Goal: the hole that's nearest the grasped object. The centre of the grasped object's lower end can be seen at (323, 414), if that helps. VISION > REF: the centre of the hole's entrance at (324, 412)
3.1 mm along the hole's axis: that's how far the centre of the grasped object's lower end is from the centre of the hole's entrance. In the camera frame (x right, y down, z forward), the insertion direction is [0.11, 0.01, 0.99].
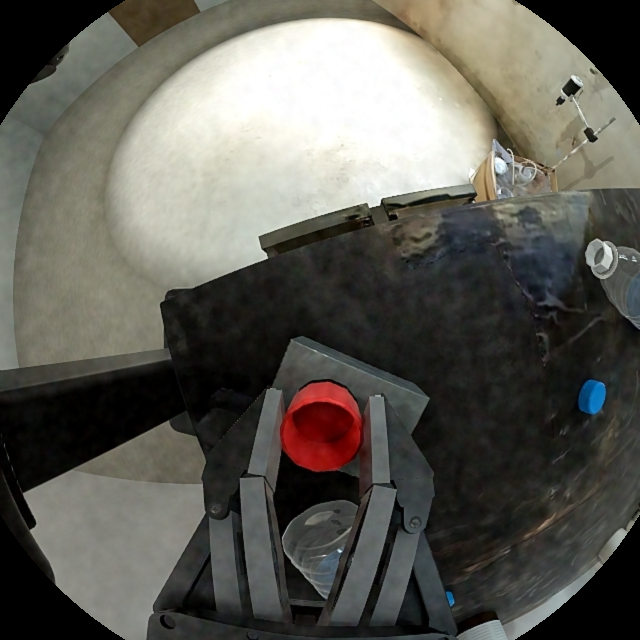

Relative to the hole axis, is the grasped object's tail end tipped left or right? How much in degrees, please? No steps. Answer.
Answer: Right, 4°
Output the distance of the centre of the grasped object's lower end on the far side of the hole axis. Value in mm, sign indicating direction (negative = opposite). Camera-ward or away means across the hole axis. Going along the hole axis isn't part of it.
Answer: 0.0
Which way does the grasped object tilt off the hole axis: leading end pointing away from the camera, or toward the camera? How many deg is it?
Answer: Away, 2°
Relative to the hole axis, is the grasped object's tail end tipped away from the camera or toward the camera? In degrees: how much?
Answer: Toward, 2°
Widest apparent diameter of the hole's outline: 70 px
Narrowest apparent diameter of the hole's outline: 63 px
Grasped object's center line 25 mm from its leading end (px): (322, 433)
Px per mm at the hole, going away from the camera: 1.7
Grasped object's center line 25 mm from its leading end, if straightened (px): (317, 434)
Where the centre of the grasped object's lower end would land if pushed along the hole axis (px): (324, 412)
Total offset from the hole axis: 0.1 mm
